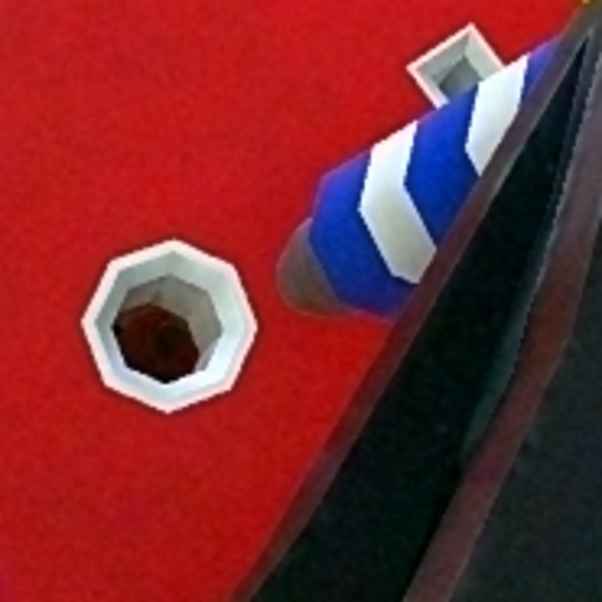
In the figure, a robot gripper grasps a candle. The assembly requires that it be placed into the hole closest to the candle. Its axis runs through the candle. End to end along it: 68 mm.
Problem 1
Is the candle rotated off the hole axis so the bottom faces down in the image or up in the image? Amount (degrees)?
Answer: 3 degrees down
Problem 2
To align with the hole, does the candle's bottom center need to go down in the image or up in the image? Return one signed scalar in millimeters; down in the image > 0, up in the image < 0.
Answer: -2.8
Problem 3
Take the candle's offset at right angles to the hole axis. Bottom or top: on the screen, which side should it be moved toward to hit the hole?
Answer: top
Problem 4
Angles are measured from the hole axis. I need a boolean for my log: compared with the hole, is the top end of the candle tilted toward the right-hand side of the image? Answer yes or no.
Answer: yes
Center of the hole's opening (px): (171, 324)
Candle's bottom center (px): (308, 279)
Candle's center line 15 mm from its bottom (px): (408, 224)
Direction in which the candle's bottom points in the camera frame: [-0.60, 0.39, 0.70]
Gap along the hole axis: 29.5 mm
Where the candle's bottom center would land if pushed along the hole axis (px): (230, 362)
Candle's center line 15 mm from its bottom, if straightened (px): (355, 228)
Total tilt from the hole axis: 16 degrees
